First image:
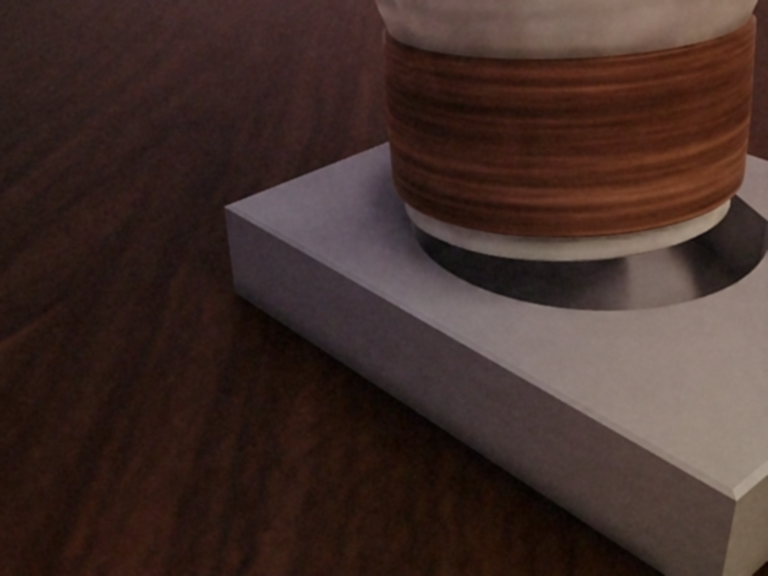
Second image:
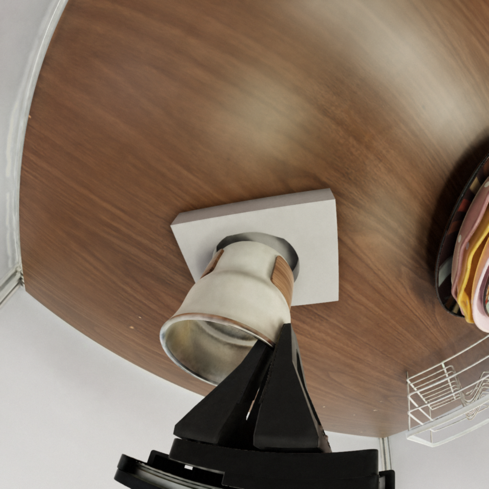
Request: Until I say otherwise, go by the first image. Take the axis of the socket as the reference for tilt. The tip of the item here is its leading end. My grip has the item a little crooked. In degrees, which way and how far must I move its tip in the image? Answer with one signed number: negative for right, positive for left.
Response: 3.2°
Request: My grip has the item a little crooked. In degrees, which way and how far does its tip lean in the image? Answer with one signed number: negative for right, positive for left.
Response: -3.2°
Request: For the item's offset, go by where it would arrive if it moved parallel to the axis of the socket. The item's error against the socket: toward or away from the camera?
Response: Toward
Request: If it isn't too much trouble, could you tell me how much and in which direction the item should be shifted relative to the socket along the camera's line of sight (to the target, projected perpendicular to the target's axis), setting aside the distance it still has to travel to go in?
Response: 1 mm away from the camera
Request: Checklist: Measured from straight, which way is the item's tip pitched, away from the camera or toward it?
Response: The tip is pitched 6.2° toward the camera.
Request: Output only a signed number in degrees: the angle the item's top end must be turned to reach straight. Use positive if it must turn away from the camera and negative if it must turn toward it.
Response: -6.2
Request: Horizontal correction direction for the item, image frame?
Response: right
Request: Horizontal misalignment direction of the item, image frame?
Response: left
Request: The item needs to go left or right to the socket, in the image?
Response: Right
